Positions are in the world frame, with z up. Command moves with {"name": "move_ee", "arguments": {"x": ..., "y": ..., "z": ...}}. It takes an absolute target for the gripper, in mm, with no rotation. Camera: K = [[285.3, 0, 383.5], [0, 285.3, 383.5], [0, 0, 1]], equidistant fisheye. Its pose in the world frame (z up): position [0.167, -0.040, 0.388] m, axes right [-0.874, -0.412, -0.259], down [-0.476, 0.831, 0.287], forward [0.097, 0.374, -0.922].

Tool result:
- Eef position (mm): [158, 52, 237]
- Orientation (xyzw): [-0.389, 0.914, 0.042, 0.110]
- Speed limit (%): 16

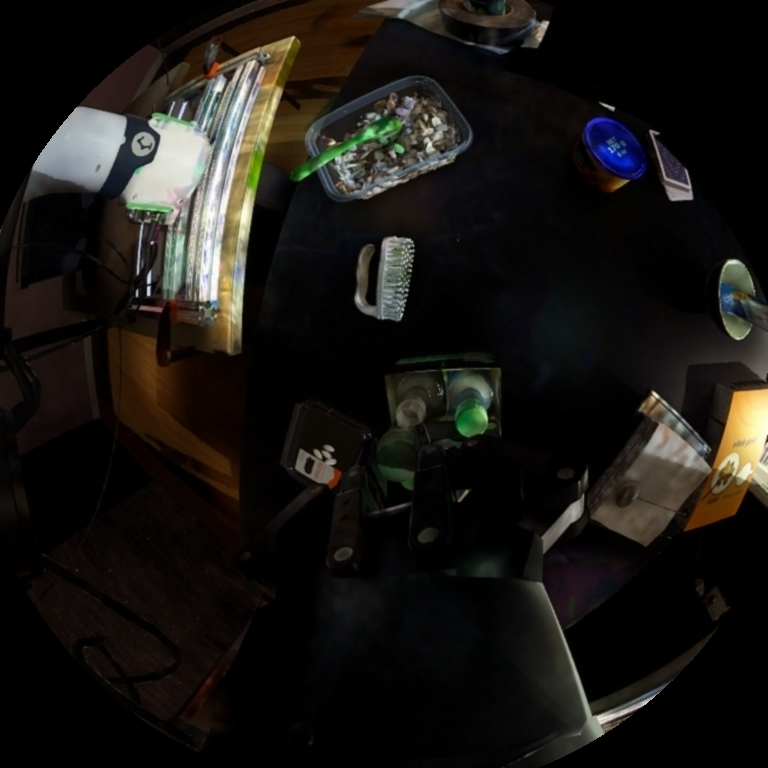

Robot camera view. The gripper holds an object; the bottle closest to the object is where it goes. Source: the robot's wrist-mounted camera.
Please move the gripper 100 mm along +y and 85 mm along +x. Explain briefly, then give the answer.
Now at [158, 52, 237]
Move by [85, 100, 0]
x: 158 + 85 = 243
y: 52 + 100 = 152
z: 237 + 0 = 237
Answer: {"name": "move_ee", "arguments": {"x": 243, "y": 152, "z": 237}}
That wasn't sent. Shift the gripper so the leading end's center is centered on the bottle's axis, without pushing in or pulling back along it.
{"name": "move_ee", "arguments": {"x": 159, "y": 60, "z": 237}}
